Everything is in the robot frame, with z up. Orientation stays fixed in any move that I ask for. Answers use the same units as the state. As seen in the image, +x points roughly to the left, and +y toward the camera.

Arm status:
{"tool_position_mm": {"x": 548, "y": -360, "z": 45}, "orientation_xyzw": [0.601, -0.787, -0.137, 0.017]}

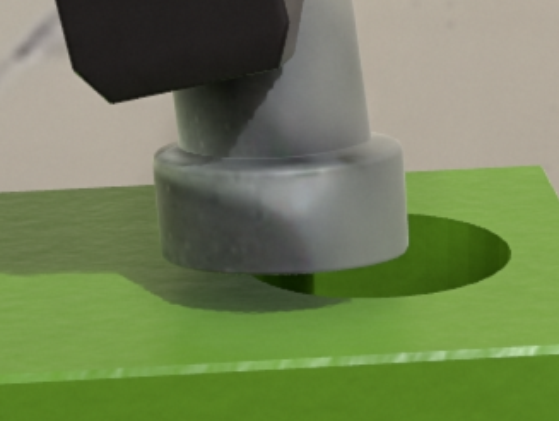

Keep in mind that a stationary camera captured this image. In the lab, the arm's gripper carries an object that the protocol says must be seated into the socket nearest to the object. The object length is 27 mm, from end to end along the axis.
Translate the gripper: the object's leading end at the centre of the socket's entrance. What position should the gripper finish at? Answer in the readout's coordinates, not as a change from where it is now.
{"x": 540, "y": -367, "z": 42}
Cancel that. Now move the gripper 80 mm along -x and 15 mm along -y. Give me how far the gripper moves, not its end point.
{"x": -80, "y": -15, "z": 0}
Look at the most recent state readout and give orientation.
[0.601, -0.787, -0.137, 0.017]
